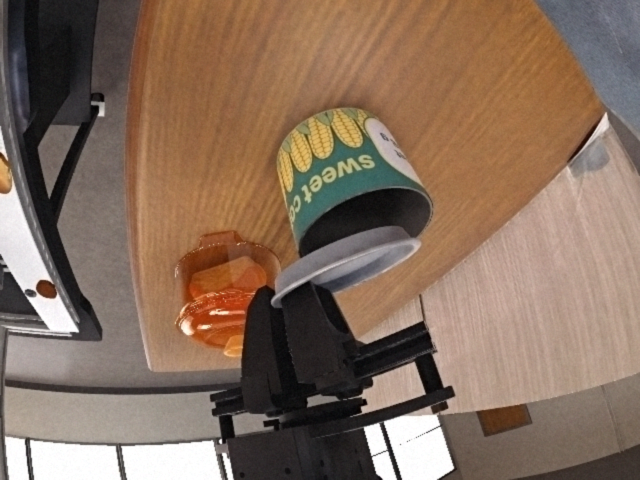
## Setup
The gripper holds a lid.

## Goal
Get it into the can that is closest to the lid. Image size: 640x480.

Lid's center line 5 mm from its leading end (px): [345, 270]
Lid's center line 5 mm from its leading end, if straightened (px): [344, 269]
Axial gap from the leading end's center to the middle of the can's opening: 9.7 mm
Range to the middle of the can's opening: 14.3 cm

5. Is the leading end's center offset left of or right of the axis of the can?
Left

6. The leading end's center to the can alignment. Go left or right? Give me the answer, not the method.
Right

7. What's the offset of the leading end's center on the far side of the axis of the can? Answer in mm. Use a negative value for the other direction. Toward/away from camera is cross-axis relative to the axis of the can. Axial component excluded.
-5.1

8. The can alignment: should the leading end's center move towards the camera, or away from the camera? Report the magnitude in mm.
Away, 5.1 mm

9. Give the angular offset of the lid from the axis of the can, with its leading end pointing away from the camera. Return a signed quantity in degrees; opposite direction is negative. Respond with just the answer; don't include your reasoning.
-15

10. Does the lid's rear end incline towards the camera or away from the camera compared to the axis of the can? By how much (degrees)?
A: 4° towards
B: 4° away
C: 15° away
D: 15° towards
C
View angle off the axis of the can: 60°
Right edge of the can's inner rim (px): [430, 210]
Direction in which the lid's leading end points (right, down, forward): [-0.36, -0.88, 0.30]
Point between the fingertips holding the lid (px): [287, 291]
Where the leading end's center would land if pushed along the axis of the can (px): [334, 241]
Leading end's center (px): [340, 259]
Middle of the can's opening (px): [368, 234]
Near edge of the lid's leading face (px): [330, 243]
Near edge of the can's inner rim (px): [356, 193]
